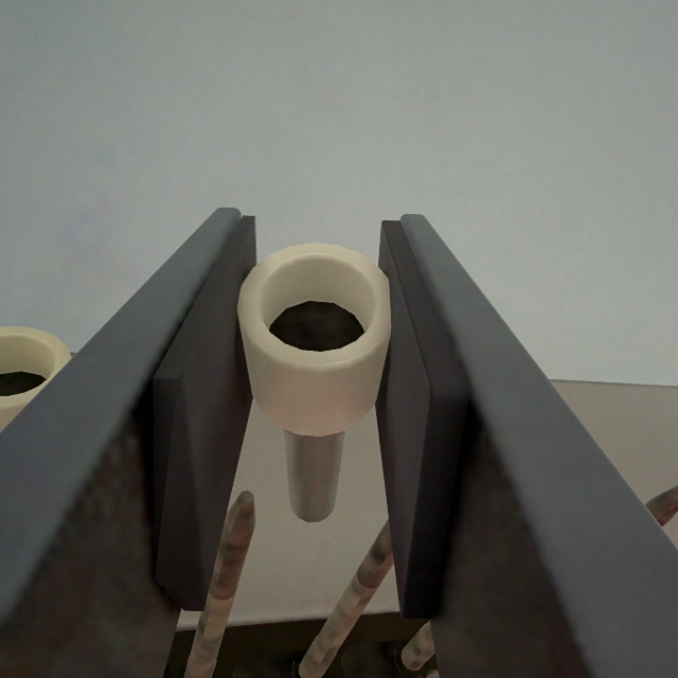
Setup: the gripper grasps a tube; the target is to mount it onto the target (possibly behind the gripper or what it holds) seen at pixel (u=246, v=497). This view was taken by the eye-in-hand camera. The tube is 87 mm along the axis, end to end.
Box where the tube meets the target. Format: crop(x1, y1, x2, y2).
crop(180, 370, 380, 570)
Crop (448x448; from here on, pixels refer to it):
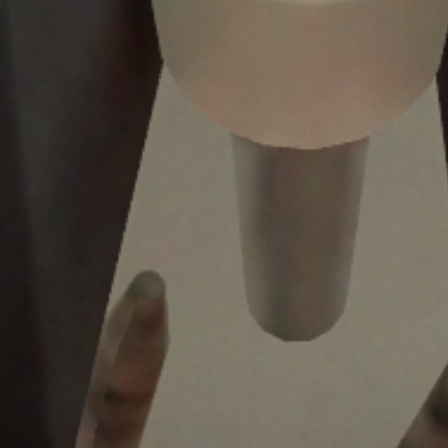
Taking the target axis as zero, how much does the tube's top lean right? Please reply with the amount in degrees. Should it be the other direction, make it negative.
-8
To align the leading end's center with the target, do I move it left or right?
Left
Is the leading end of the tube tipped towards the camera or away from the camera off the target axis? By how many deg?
Away, 18°
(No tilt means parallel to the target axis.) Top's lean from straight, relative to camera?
18° toward the camera.
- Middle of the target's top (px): (148, 285)
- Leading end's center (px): (297, 290)
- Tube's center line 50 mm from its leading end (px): (301, 107)
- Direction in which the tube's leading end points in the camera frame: [-0.05, 0.55, 0.83]
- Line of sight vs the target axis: 33°
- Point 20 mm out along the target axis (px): (175, 182)
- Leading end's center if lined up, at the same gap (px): (154, 261)
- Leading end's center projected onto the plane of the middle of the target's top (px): (287, 312)
